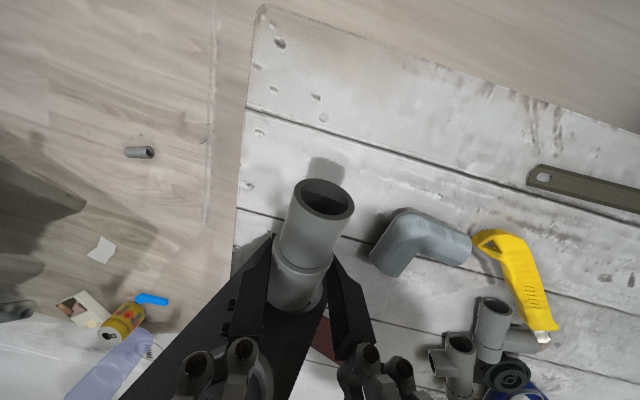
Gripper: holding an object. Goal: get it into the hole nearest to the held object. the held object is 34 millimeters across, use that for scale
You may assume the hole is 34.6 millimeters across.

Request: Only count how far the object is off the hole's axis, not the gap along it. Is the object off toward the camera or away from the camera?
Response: toward the camera

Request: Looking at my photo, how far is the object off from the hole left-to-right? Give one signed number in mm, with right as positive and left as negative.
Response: -3 mm

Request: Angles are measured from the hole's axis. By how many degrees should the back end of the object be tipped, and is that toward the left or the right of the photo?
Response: 2°, toward the left.

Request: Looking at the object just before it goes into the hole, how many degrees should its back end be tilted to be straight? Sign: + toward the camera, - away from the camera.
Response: -2°

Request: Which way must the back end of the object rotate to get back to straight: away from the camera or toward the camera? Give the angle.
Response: Away from the camera, 2°
